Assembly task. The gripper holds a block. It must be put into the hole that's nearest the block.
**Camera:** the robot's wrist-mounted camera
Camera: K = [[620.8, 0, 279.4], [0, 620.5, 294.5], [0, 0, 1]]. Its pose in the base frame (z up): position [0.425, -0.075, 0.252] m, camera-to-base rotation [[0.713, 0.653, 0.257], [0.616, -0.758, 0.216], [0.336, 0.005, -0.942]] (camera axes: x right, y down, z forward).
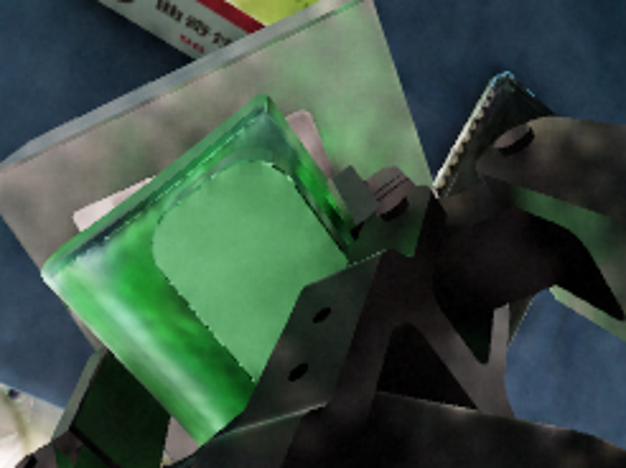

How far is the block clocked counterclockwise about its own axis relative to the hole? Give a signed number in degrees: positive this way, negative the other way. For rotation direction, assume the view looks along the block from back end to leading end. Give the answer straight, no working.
12
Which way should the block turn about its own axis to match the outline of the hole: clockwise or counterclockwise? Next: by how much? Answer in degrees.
12° clockwise
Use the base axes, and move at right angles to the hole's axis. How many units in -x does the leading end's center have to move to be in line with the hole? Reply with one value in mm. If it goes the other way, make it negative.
-3.7
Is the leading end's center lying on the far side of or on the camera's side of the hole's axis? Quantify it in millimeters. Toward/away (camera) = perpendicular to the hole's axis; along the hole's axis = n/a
5.5 mm to the camera's side
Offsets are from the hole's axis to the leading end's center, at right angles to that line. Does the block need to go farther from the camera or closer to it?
Farther from the camera, by 5.5 mm.
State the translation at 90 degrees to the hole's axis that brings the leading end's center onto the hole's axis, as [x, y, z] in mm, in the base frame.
[3.7, -3.2, -2.4]
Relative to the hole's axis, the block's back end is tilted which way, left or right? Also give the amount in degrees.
2° left
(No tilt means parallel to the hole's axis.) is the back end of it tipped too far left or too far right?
left
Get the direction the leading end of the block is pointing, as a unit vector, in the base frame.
[0.00, 0.47, -0.88]
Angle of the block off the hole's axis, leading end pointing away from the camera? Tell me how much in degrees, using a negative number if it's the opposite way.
7
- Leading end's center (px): (245, 283)
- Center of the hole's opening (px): (246, 281)
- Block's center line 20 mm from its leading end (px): (241, 315)
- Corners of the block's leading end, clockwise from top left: (58, 249), (264, 89), (424, 316), (230, 440)
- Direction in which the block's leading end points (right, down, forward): [-0.01, -0.36, 0.93]
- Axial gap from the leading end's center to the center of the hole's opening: 12.5 mm
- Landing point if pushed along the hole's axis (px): (246, 262)
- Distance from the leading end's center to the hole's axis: 5.5 mm
